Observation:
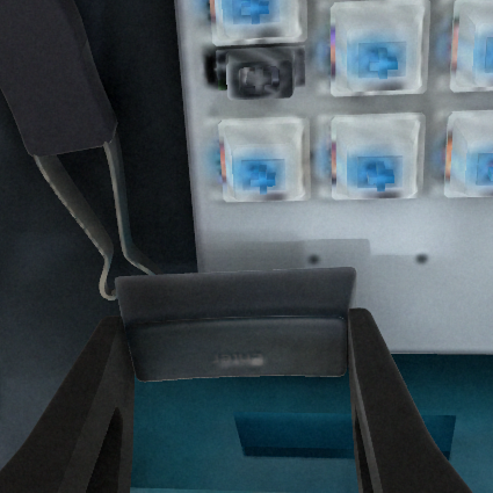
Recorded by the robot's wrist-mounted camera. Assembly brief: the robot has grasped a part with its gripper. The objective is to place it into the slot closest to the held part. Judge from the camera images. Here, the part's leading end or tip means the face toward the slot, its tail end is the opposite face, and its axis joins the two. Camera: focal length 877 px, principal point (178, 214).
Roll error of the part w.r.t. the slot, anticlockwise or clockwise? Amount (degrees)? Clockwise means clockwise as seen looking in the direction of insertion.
2 degrees anticlockwise
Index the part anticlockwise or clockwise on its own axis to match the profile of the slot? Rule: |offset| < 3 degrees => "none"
none
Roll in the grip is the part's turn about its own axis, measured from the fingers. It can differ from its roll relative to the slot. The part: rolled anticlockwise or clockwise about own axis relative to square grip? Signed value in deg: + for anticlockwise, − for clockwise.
1
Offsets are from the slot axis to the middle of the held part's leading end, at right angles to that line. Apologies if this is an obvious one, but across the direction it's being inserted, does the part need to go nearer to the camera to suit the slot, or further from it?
further
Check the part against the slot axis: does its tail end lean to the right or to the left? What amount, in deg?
1 degree left
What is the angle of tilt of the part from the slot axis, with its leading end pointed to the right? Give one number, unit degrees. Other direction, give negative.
1
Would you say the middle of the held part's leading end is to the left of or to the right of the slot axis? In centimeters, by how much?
1.8 cm left
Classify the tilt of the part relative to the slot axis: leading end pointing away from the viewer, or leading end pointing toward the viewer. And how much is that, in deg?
1 degree toward
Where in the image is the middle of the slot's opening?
(343, 435)
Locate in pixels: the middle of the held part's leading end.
(240, 365)
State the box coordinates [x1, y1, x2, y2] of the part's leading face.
[129, 346, 356, 385]
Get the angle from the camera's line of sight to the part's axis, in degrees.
45
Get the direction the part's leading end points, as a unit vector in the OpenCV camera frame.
[0.12, 0.81, 0.57]
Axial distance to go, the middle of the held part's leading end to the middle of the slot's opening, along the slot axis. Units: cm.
2.2 cm
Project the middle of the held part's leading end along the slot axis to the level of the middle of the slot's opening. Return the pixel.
(247, 445)
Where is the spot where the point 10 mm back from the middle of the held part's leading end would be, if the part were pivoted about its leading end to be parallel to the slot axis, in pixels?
(237, 325)
